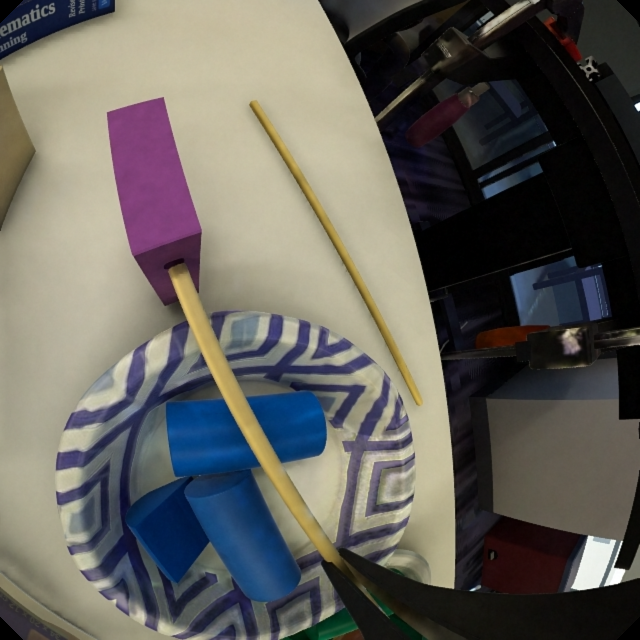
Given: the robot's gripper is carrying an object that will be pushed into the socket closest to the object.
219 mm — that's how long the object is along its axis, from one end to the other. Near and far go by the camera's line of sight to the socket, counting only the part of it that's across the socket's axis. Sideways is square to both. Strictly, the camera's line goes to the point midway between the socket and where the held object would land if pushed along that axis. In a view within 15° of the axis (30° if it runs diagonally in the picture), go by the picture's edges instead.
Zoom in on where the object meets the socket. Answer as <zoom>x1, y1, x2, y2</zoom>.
<zoom>90, 220, 240, 370</zoom>
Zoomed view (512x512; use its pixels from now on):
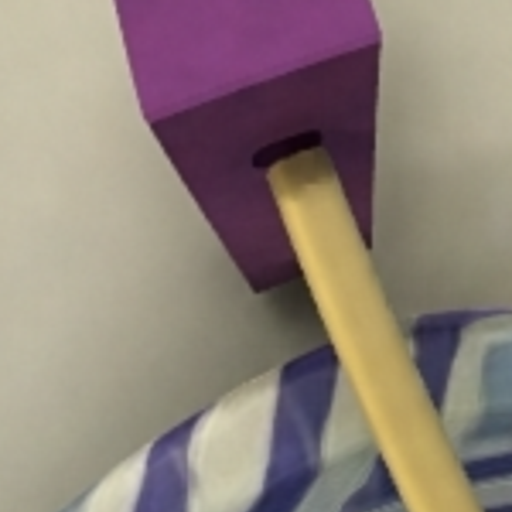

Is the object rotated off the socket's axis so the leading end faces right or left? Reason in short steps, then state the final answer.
Leading end at (296, 162)
20 mm back along its center line: (395, 402)
If it were straight, that would be at (386, 407)
The difference has a component of 10.0 px right
At about 13.18 px/mm, that's 10.0 / 13.18 = 0.8 mm
Its tail end leans asin(0.8 / 20) = 2° that way, so its leading end points left
Answer: Left

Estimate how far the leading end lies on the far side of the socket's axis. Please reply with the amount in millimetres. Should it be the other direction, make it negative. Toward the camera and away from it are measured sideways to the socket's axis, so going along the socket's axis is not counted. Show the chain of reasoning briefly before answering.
Leading end at (296, 162), socket at (287, 150)
Gap along the axis ≈ 2.4 mm
Pushed straight in, it lands at (287, 134)
Its miss has a component of 14.5 px closer to the camera
Scale that way ≈ 3.83 px/mm
Offset = 14.5 / 3.83 = 3.8 mm
Answer: -3.8

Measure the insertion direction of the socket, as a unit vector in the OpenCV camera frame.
[-0.38, -0.92, -0.05]

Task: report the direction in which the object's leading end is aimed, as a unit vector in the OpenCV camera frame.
[-0.42, -0.91, -0.04]

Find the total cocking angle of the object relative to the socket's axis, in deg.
3°
